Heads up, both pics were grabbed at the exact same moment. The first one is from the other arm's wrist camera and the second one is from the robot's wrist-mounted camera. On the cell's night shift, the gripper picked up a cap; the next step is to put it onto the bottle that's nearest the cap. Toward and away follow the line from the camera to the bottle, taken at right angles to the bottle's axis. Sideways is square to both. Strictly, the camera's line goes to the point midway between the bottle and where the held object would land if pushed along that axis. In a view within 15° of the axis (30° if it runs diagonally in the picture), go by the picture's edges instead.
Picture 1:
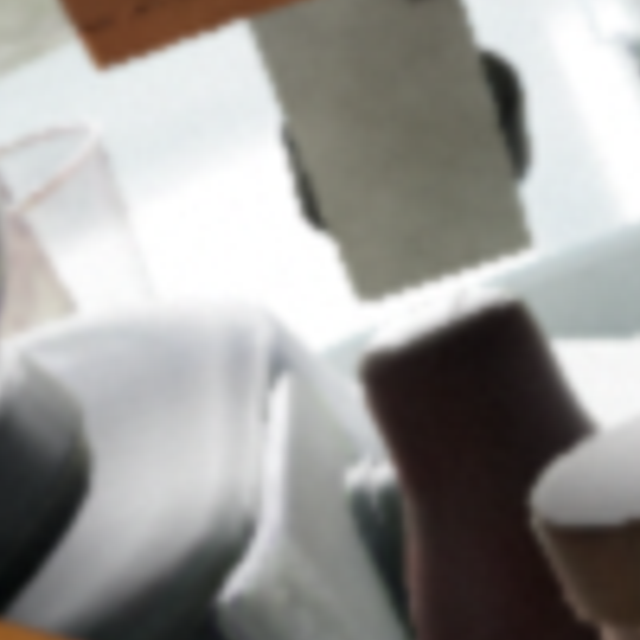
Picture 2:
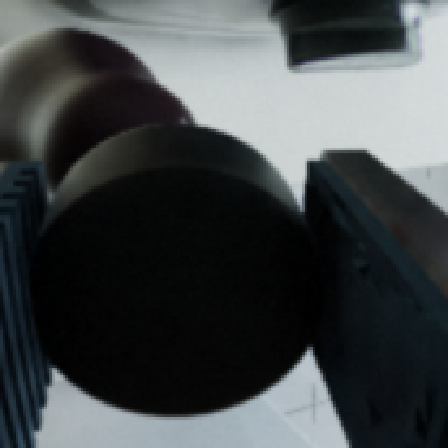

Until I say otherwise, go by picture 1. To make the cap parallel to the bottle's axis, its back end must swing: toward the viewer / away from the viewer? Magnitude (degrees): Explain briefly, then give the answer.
If it were straight, the cap would be seen about 73° from end-on
It's seen about 54° from end-on
Its back end leans 73 - 54 = 19° toward the viewer, so its leading end points away from the viewer
Answer: away, 19°
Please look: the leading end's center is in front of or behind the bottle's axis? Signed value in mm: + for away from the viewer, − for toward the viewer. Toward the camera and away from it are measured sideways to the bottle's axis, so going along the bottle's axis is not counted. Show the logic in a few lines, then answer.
Picture 1: leading end at [415, 179], bottle at [431, 320]
Picture 2: leading end at [173, 243], bottle at [136, 162]
Let g be the gap along the axis, d the offset away from picture 1's camera, and s the offset to the right in picture 1
s ≈ 6.1 mm
In picture 1 it looks 20.6 mm out along the axis: 0.94 g + 0.35 d = 20.6
In picture 2 it looks 8.7 mm out along the axis: 0.32 g + 0.74 d + 0.59 s = 8.7
Solving: g = 23.1 mm, d = -3.1 mm
Answer: -3.1
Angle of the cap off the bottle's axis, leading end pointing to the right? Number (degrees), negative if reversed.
-10
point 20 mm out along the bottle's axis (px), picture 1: [378, 210]
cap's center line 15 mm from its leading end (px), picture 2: [177, 314]
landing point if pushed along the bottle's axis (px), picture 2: [123, 203]
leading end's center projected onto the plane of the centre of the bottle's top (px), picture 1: [475, 307]
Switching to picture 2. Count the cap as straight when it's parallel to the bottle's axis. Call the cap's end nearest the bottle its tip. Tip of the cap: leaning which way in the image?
Right
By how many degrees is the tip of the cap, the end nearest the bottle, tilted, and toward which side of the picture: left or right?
18° to the right
